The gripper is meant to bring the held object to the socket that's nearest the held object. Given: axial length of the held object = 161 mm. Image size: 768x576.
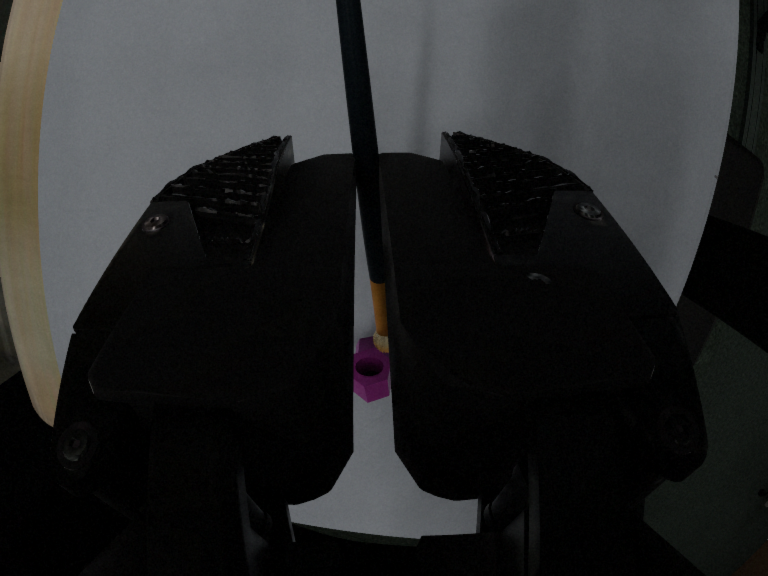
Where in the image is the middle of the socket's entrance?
[369, 366]
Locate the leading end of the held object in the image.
[387, 348]
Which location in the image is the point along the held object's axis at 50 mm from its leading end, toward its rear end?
[379, 278]
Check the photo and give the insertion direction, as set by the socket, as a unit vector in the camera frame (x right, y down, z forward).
[0.06, 0.67, 0.74]
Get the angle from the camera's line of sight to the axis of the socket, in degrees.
31°
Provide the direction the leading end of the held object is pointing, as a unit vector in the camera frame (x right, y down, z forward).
[0.07, 0.62, 0.78]
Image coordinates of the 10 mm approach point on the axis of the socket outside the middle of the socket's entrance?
[367, 356]
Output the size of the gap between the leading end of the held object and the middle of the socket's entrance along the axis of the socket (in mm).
18 mm
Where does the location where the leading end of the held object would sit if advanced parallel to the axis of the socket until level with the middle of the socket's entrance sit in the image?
[389, 368]
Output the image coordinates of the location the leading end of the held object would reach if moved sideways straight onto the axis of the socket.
[365, 346]
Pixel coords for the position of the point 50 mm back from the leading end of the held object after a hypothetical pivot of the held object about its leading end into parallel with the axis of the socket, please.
[380, 272]
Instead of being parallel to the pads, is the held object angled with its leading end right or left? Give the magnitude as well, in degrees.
right, 4°
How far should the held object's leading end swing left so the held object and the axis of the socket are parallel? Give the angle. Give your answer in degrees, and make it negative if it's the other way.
1
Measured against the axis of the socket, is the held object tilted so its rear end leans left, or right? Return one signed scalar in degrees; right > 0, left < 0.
-1
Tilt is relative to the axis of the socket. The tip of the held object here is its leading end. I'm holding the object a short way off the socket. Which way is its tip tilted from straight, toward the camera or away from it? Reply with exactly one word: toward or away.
away
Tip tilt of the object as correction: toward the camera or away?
As correction, the tip should be tilted 4° toward the camera.
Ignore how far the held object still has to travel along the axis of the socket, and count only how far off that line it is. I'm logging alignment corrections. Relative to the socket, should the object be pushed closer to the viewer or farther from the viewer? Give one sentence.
It should be pushed farther from the viewer.
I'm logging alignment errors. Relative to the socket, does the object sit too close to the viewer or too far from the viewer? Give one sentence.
It sits too close to the viewer.
